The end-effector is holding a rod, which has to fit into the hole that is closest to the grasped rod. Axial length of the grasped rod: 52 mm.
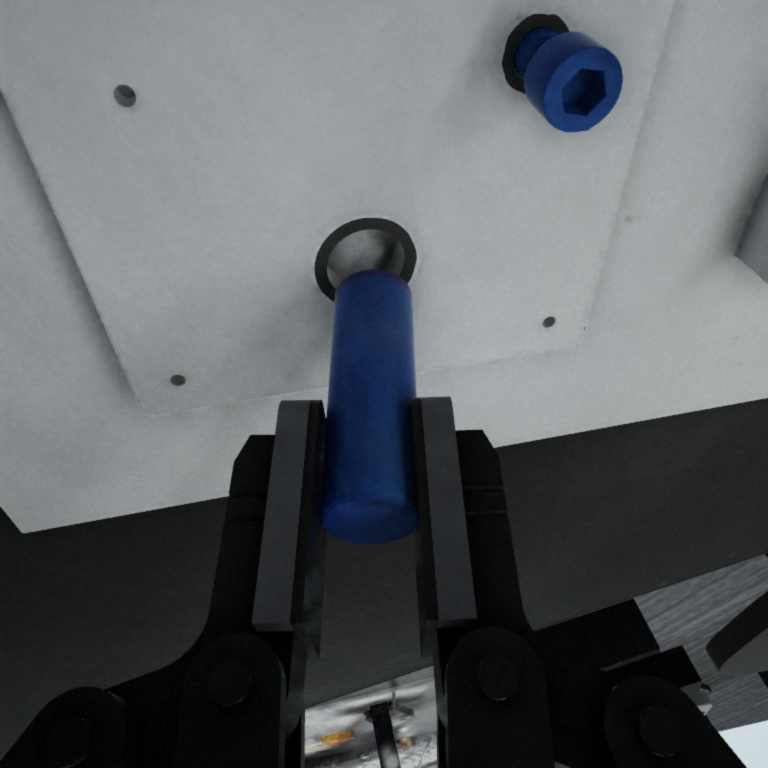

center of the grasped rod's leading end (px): [373, 297]
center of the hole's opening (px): [366, 266]
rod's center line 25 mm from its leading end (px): [372, 390]
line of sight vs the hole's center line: 34.5°
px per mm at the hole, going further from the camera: 4.0
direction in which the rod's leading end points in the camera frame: [0.00, -0.77, 0.64]
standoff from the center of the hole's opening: 5.6 mm
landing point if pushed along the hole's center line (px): [368, 282]
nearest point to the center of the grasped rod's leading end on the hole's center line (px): [372, 281]
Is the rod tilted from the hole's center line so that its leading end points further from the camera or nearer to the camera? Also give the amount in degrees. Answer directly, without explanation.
nearer, 3.0°
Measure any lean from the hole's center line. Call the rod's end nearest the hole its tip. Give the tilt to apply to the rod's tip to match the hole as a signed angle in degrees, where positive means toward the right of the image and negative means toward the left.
-12.8°
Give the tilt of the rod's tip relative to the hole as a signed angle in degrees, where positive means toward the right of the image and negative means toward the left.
+12.8°
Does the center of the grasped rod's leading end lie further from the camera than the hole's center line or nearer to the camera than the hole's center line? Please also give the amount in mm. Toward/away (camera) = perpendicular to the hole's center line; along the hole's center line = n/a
further, 4.1 mm
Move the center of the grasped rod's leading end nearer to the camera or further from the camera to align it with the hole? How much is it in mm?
nearer, 4.1 mm
